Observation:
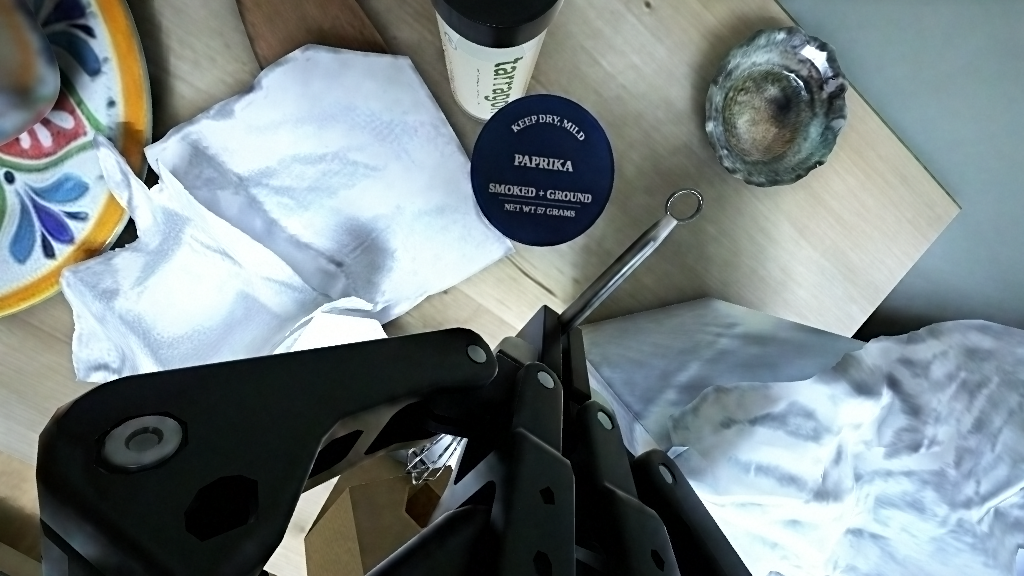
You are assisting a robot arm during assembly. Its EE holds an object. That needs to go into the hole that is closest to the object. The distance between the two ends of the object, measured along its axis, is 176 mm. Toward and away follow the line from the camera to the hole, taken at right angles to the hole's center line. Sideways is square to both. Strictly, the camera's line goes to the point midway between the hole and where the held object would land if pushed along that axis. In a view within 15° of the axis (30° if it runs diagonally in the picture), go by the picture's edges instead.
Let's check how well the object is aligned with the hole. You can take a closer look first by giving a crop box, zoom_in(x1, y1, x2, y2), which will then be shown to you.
zoom_in(320, 386, 510, 576)
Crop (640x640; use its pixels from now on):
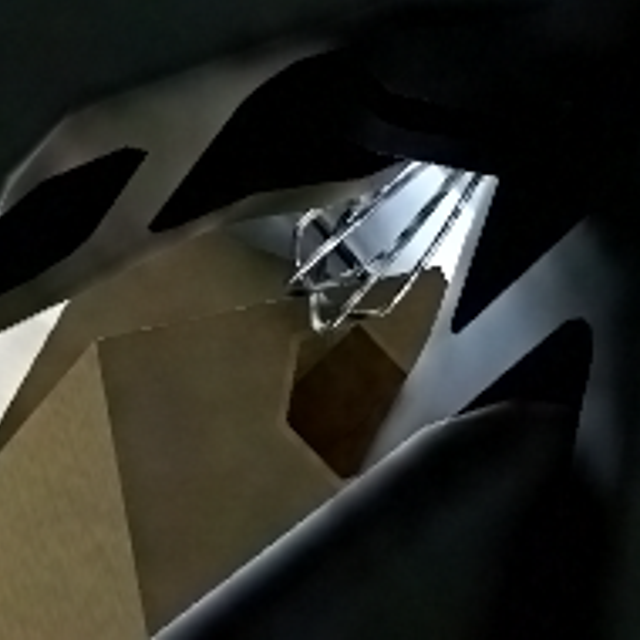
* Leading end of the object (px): [312, 296]
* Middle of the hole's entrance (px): [351, 398]
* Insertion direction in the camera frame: [-0.62, 0.73, 0.29]
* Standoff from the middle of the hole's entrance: 4.7 mm
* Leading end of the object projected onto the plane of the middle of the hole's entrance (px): [296, 313]
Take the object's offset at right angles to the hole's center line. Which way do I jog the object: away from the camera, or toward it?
toward
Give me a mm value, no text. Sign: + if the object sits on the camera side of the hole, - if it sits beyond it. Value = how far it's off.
-1.5
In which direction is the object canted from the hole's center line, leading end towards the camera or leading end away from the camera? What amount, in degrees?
Away, 9°
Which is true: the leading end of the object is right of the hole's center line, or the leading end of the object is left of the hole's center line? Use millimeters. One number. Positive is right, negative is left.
-14.5
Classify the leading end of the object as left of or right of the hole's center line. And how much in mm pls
Left, 14.5 mm
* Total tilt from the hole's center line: 9°
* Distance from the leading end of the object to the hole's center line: 14.6 mm
